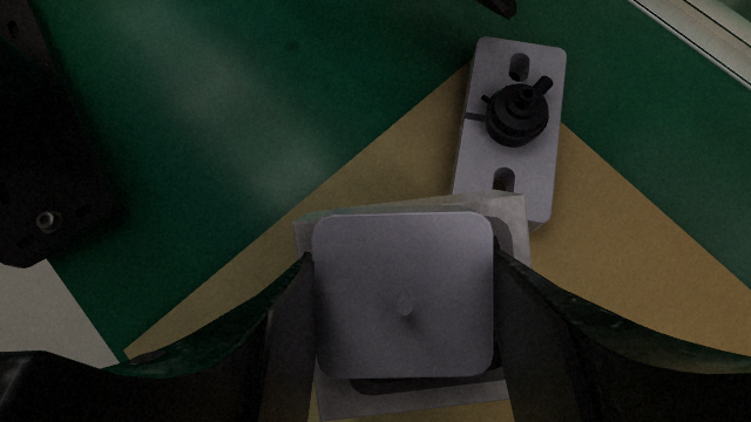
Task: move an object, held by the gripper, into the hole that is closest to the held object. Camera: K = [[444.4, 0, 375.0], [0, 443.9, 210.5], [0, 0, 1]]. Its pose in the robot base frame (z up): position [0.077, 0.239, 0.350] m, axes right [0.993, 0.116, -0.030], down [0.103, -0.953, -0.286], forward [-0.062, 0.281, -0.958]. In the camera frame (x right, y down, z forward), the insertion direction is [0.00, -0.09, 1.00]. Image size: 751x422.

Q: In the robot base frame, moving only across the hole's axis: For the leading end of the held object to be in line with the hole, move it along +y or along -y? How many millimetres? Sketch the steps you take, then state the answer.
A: Move right ≈ 6.4 mm, along [0.91, 0.40, 0.09]
Move farther from the camera ≈ 14.3 mm, along [0.40, -0.84, -0.37]
y: 6.4 × 0.4 + 14.3 × -0.84 = -9.5 mm
Answer: 9.5 mm -y
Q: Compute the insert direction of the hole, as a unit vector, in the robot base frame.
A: [-0.07, 0.37, -0.93]
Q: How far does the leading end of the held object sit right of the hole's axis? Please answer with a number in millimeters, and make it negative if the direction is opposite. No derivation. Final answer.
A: -6.4
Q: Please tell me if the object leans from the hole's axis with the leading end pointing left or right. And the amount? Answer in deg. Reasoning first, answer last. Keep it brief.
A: Leading end at (400, 279)
30 mm back along its center line: (404, 306)
If it were straight, that would be at (407, 305)
The difference has a component of 2.4 px left
At about 3.51 px/mm, that's 2.4 / 3.51 = 0.7 mm
Its rear end leans asin(0.7 / 30) = 1° that way, so its leading end points right
Answer: 1° right
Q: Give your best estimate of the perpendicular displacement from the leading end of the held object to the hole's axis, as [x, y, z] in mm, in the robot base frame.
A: [11.5, -9.4, -4.7]
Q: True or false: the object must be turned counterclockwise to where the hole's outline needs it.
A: True
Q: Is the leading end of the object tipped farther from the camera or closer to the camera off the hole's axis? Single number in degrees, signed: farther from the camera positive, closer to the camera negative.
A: 0
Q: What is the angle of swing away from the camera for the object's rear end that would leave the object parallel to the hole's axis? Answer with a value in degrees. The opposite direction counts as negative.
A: 0
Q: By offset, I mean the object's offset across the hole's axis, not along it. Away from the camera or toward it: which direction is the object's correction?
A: Away from the camera.
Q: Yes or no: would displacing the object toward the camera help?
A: No
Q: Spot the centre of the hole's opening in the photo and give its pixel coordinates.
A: (428, 307)
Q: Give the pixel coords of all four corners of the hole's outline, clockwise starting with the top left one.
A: (343, 245), (498, 226), (511, 367), (361, 385)
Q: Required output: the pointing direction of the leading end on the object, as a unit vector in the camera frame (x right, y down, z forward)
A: [0.02, -0.10, 0.99]
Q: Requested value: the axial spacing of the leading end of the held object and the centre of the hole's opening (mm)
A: 4.7
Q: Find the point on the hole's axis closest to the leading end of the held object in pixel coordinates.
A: (430, 311)
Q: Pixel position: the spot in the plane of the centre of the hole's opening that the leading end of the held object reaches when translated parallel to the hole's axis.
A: (400, 276)
